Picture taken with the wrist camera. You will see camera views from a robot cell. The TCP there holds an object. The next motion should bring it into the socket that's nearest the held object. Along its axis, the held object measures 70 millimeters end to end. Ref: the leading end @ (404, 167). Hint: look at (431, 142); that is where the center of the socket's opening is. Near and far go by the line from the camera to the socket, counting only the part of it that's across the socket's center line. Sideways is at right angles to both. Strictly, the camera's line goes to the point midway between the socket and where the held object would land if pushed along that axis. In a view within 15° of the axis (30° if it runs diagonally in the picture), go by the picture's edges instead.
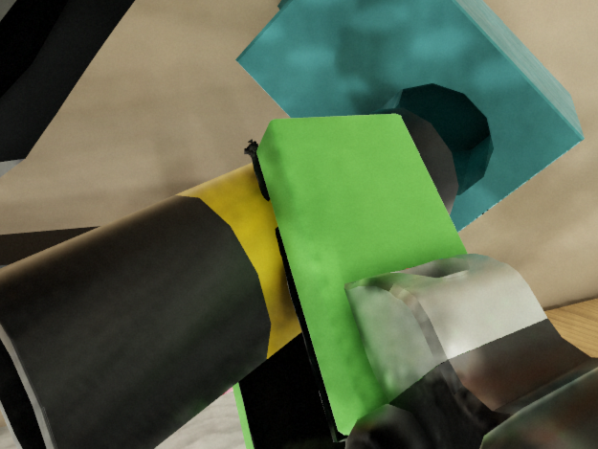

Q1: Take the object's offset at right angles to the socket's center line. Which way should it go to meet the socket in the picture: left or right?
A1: Right
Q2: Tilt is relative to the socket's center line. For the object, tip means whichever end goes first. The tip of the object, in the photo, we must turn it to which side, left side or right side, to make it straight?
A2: left
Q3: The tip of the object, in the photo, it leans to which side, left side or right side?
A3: right
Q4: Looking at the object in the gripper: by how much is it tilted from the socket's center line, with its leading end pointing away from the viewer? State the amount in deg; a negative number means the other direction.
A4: -12
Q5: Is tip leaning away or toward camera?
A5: toward
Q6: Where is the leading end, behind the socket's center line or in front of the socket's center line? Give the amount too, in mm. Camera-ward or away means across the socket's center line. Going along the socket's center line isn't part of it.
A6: 4.0 mm behind
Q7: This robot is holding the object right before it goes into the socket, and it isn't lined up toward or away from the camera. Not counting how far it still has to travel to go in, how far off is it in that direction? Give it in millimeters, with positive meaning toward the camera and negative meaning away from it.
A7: -4.0 mm
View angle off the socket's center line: 23 degrees
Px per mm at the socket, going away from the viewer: 4.1
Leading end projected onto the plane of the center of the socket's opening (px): (413, 152)
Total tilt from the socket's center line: 25 degrees
